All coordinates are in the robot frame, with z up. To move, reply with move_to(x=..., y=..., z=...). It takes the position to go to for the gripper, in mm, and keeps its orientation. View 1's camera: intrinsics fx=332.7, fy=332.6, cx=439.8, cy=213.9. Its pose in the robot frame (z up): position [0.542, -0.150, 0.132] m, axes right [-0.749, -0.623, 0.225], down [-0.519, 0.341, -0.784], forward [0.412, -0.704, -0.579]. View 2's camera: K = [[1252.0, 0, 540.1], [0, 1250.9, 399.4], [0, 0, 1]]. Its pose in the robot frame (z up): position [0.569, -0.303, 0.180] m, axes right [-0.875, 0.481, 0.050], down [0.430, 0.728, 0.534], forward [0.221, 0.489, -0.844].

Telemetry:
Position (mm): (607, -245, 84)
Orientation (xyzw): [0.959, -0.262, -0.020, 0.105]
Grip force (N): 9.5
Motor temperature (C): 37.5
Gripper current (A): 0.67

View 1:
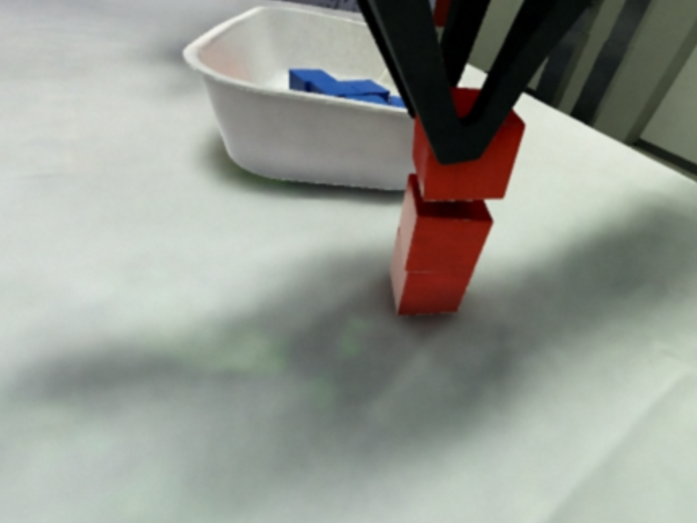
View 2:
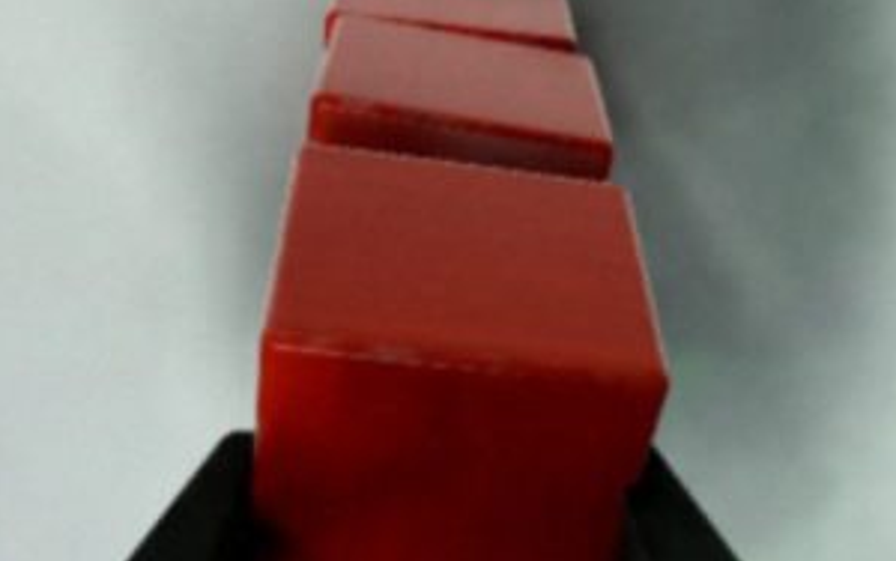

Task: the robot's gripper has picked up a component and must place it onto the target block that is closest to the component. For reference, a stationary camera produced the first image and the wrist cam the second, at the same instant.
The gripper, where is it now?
(607, -245, 84)
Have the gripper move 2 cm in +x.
move_to(x=627, y=-245, z=84)
